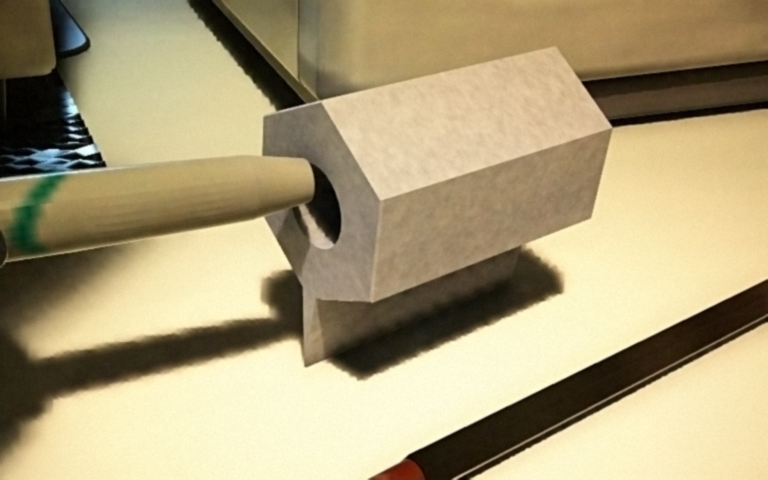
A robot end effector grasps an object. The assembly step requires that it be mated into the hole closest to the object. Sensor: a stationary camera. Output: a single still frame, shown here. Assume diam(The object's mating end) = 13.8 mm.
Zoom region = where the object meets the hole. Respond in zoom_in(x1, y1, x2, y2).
zoom_in(50, 20, 380, 350)
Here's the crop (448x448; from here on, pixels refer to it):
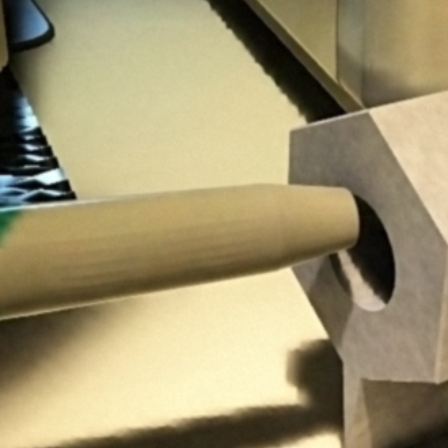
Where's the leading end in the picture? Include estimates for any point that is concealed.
[349, 217]
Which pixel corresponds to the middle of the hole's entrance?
[359, 252]
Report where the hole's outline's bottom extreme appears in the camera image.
[376, 311]
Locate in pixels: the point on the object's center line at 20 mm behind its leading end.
[211, 235]
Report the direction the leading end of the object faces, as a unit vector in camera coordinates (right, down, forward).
[0.90, -0.15, 0.41]
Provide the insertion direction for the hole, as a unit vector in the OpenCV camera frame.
[0.78, -0.27, 0.56]
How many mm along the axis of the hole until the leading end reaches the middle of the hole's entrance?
2.3 mm
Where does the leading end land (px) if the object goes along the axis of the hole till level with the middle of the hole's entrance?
[362, 213]
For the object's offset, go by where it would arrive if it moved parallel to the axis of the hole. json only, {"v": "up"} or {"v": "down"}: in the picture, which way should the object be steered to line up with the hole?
{"v": "down"}
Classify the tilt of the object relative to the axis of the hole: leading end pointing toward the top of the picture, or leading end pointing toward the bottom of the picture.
down
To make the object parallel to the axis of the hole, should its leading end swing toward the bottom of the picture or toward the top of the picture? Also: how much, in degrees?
8° up
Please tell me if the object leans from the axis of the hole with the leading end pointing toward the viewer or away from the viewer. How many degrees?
10° toward
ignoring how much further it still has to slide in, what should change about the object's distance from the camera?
make it farther
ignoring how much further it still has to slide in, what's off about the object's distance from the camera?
it's too close
